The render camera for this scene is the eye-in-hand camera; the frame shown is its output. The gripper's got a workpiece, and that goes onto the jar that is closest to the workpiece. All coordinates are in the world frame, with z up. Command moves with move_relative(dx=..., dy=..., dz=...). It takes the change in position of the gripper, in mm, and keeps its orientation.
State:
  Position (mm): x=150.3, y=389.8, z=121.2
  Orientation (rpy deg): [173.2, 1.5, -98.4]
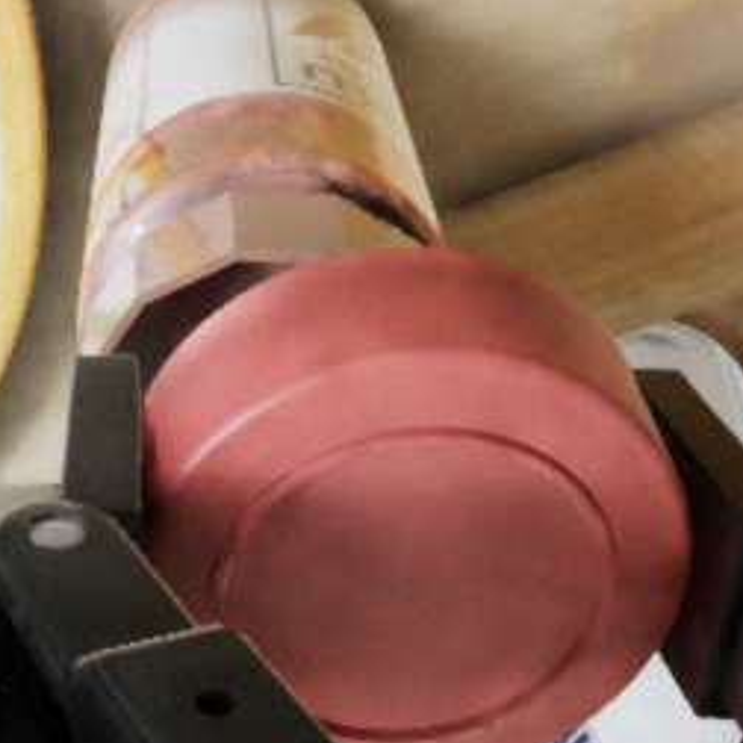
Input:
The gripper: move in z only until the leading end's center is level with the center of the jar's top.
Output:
move_relative(dx=0.0, dy=0.0, dz=-20.1)
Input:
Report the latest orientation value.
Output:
[173.2, 1.5, -98.4]
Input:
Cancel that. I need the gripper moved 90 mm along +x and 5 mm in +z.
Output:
move_relative(dx=90.0, dy=0.0, dz=5.0)
